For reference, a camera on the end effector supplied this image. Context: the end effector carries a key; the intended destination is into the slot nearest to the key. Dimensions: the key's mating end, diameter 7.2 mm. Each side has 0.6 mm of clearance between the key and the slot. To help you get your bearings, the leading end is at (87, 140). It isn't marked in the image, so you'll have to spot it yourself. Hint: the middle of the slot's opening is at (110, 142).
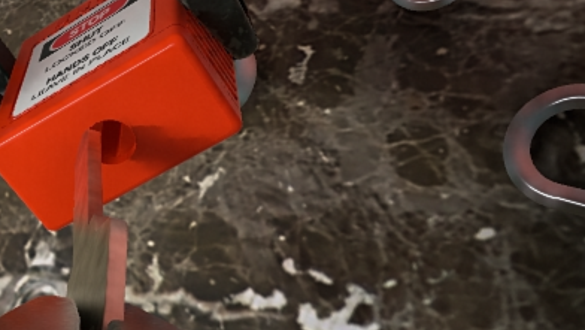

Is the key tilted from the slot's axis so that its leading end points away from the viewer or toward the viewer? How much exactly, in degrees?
Away, 1 deg

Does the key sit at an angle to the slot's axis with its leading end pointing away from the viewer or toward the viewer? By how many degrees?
Away, 1 deg

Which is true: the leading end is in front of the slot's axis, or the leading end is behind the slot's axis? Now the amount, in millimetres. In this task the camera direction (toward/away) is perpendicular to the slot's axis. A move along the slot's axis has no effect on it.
In front, 1.7 mm

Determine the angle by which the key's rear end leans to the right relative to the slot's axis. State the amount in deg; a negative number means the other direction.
5

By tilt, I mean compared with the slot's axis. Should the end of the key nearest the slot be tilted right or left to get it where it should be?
right
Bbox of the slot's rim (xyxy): [85, 119, 136, 164]
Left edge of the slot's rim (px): (84, 138)
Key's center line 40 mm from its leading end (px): (88, 303)
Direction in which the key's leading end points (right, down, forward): [-0.03, -0.52, 0.86]
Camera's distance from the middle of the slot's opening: 14.5 cm
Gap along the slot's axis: 3.5 mm
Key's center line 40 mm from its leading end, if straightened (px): (61, 305)
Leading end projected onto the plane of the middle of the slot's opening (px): (89, 130)
